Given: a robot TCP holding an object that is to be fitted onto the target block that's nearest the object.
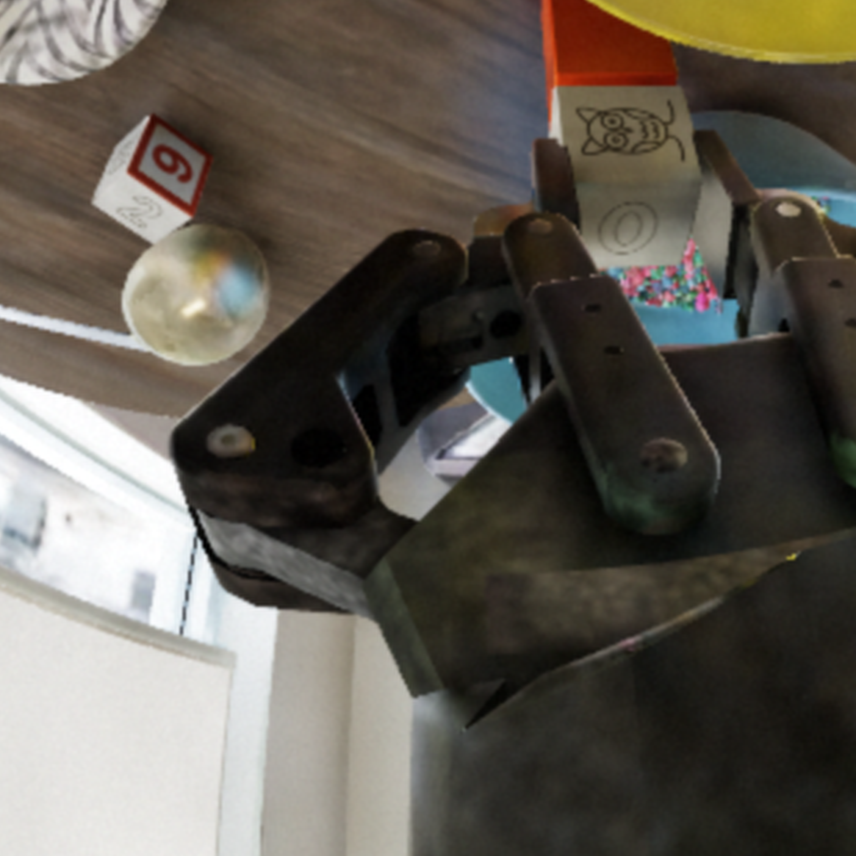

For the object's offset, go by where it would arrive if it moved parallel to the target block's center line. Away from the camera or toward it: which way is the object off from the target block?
away

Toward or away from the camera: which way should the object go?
Toward the camera

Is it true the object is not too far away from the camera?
No
